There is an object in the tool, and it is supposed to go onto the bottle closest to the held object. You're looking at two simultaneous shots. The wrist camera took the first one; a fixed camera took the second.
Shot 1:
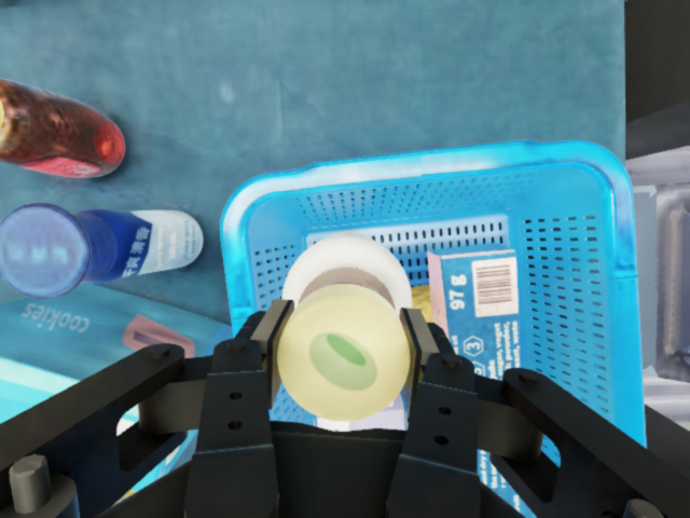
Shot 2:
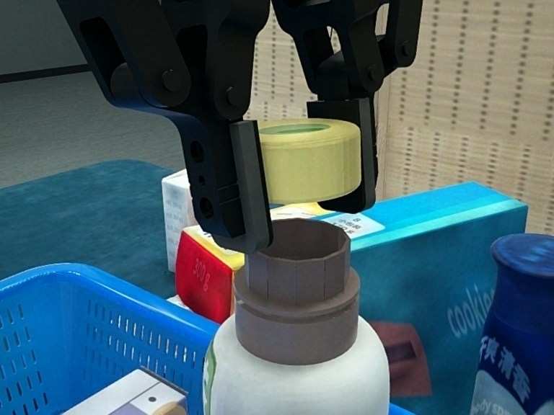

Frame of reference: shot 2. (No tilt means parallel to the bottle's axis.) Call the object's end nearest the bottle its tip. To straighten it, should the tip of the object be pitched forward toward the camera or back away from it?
The tip should be pitched back away from the camera.

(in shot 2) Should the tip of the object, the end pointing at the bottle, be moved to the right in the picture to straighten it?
No
